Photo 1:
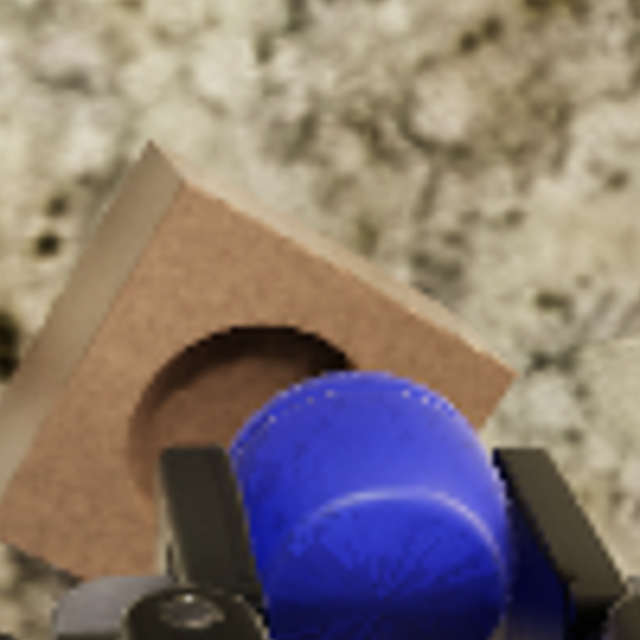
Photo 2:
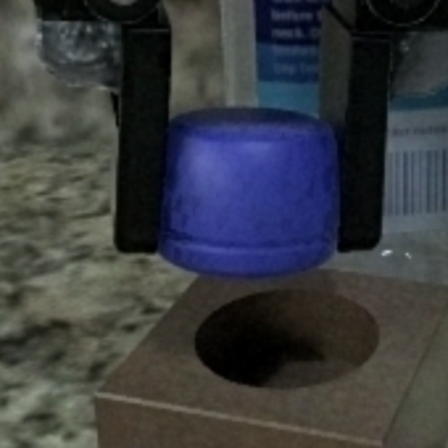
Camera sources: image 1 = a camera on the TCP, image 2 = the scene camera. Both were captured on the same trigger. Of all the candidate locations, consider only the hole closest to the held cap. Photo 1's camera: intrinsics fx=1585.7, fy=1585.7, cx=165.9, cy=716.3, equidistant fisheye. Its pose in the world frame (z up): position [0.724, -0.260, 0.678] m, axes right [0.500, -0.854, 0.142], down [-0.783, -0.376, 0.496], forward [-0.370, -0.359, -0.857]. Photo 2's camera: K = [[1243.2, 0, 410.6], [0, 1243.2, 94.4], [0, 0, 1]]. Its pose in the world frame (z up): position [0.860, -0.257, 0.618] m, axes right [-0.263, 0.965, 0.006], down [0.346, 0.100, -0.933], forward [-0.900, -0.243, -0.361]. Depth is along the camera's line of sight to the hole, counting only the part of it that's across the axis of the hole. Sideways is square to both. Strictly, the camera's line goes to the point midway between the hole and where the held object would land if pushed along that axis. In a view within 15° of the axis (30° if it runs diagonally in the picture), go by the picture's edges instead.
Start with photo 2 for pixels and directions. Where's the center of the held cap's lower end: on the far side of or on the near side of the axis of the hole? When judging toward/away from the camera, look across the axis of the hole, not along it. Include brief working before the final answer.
Photo 2: leading end at (245, 253), hole at (287, 335)
Photo 1: leading end at (350, 484), hole at (256, 450)
Let g be the gap along the axis, d the offset away from photo 2's camera, and s the offset to the right in photo 2
s ≈ -6.6 mm
In photo 2 it looks 13.7 mm out along the axis: 0.85 g + 0.53 d + 0.01 s = 13.7
In photo 1 it looks 7.3 mm across the axis (right is positive): -0.59 d - 0.81 s = 7.3
Solving: g = 18.3 mm, d = -3.3 mm
Answer: Near side
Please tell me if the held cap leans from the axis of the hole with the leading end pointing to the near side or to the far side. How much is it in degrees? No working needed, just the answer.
Near side, 10 deg
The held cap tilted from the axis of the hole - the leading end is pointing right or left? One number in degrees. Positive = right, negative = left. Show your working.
Leading end at (245, 253)
20 mm back along its center line: (251, 136)
If it were straight, that would be at (240, 143)
The difference has a component of 10.7 px right
At about 6.23 px/mm, that's 10.7 / 6.23 = 1.7 mm
Its back end leans asin(1.7 / 20) = 5° that way, so its leading end points left
Answer: -5
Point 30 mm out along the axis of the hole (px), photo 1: (311, 549)
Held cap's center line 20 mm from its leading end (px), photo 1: (375, 585)
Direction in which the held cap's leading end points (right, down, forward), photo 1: [-0.03, -0.63, 0.78]
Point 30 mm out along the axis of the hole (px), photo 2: (282, 179)
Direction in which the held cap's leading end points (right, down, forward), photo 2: [-0.07, 0.98, 0.19]
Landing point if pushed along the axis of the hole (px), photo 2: (250, 348)
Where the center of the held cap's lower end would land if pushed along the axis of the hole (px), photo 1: (313, 429)
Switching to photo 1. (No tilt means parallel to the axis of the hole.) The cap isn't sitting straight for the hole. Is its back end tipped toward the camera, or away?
Away
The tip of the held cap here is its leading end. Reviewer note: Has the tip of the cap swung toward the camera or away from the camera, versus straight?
The tip has swung 5° toward the camera.
